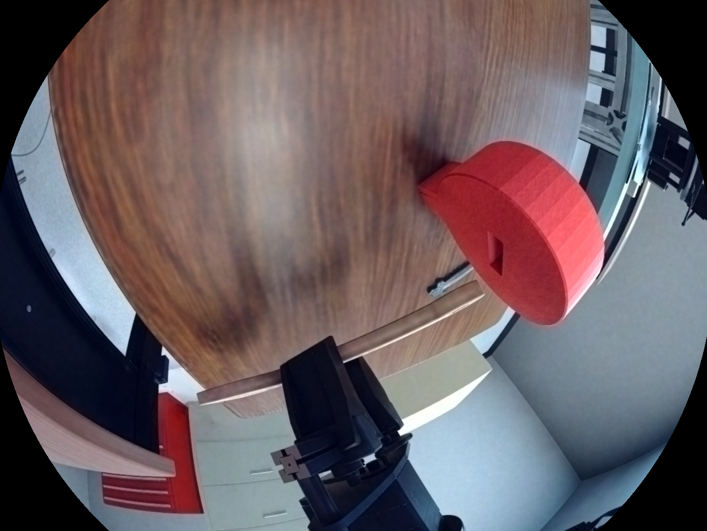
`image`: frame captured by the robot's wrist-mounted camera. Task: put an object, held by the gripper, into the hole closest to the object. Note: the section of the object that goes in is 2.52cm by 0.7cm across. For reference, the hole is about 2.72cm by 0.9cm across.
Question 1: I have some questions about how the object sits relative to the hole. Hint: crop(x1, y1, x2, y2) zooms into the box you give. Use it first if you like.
crop(260, 160, 510, 410)
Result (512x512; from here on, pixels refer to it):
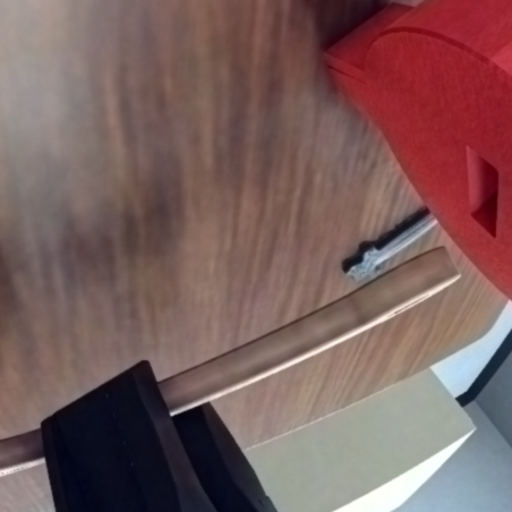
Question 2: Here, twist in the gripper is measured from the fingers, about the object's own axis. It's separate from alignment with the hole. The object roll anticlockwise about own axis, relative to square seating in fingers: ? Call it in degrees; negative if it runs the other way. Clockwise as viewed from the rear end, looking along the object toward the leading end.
-10
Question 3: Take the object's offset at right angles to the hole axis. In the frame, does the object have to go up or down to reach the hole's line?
It has to go up in the frame.
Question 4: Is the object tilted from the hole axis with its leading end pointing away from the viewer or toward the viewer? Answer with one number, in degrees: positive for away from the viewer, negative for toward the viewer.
-1
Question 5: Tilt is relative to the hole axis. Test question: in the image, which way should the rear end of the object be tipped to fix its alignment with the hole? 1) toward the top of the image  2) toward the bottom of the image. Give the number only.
2
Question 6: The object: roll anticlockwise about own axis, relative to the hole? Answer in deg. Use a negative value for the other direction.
-19
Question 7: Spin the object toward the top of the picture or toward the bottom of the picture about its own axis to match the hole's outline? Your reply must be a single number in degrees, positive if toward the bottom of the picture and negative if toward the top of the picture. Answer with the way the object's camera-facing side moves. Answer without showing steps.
-19
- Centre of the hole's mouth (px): (482, 195)
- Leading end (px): (452, 262)
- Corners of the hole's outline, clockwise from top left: (465, 144), (498, 170), (495, 239), (470, 215)
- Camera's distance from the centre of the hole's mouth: 11.4 cm
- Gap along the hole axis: 14.6 mm
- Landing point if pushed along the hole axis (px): (501, 219)
